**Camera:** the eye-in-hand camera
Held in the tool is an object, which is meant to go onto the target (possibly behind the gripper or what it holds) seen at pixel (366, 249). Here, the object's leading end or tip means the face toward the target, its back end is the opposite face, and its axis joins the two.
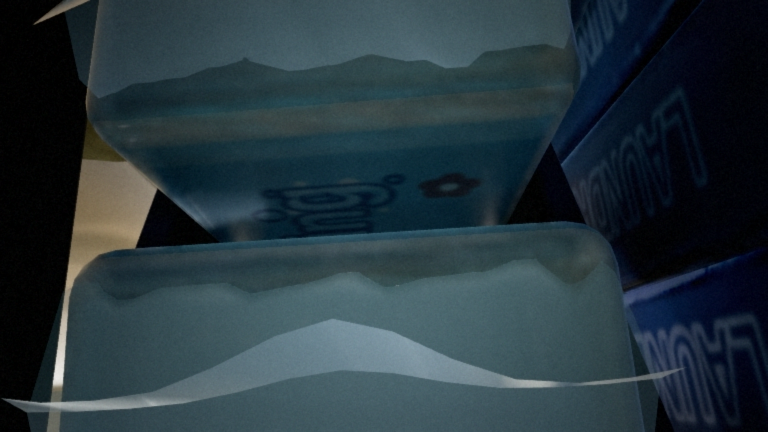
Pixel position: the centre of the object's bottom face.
(366,284)
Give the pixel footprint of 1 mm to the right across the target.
5.7
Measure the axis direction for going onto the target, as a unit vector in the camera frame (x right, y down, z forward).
[-0.07, -0.94, 0.33]
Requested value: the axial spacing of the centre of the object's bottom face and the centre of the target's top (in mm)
6 mm
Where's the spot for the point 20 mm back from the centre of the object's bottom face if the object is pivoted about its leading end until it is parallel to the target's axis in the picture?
(373,405)
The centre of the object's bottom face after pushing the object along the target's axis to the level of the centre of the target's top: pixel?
(364,251)
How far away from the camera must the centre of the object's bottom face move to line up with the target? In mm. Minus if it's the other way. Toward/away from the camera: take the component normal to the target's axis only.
-1
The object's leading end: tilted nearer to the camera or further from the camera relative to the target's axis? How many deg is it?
Nearer, 6.0°
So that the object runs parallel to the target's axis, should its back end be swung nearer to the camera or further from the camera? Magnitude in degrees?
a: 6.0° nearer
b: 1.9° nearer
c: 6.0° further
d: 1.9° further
a
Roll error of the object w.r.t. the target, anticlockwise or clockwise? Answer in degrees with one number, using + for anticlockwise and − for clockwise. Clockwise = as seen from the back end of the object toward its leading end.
-0.7
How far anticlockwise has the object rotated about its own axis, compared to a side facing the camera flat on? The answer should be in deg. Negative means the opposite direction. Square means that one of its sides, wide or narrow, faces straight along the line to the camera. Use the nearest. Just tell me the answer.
+2.8
